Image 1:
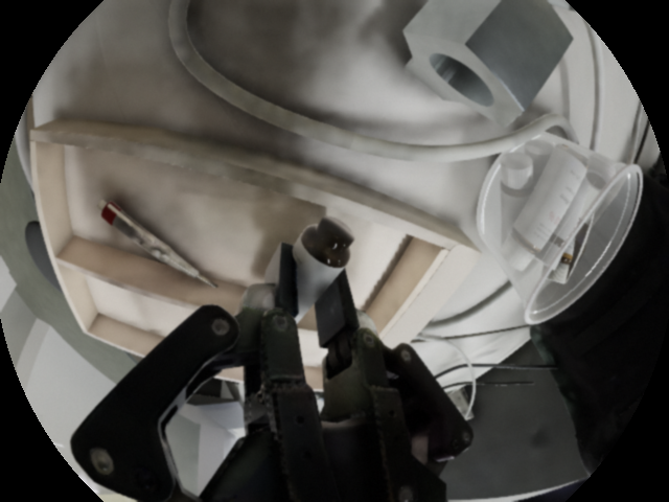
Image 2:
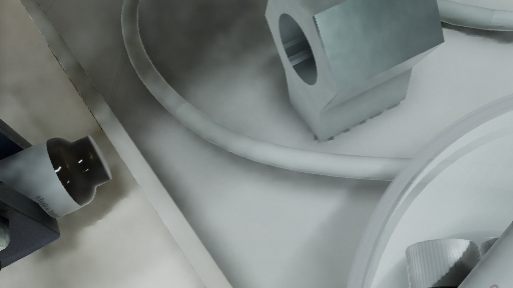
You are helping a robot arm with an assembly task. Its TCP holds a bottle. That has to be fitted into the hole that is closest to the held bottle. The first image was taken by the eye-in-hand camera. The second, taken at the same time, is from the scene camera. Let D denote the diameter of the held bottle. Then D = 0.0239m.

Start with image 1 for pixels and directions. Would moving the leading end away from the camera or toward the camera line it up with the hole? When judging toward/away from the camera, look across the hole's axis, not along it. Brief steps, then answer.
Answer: Image 1: leading end at [338, 228], hole at [461, 80]
Image 2: leading end at [99, 157], hole at [297, 50]
Let g be the gap along the axis, d the offset away from image 1's camera, and s the offset to the right in image 1
s ≈ -2.1 mm
In image 1 it looks 70.4 mm out along the axis: 0.93 g + 0.36 d = 70.4
In image 2 it looks 4.3 mm across the axis (down is positive): 0.9 d + 0.43 s = 4.3
Solving: g = 73.5 mm, d = 5.8 mm
So: toward
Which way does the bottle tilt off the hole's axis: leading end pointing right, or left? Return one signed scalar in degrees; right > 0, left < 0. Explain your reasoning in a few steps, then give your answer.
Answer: Leading end at [338, 228]
30 mm back along its center line: [305, 275]
If it were straight, that would be at [304, 274]
The difference has a component of 1.2 px right
At about 2.1 px/mm, that's 1.2 / 2.1 = 0.6 mm
Its rear end leans asin(0.6 / 30) = 1° that way, so its leading end points left
So: -1
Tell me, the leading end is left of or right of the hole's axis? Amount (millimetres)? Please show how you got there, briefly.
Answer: Leading end at [338, 228], hole at [461, 80]
Gap along the axis ≈ 73.3 mm
Pushed straight in, it lands at [453, 80]
Its miss has a component of 6.3 px left
Scale that way ≈ 2.99 px/mm
Offset = 6.3 / 2.99 = 2.1 mm
So: 2.1 mm left
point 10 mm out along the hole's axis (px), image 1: [445, 100]
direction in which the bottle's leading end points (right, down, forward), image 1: [0.52, -0.70, -0.49]
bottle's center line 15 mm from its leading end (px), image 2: [54, 178]
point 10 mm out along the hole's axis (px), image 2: [270, 62]
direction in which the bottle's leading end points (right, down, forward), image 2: [0.88, -0.43, 0.17]
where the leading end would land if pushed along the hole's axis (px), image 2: [298, 63]
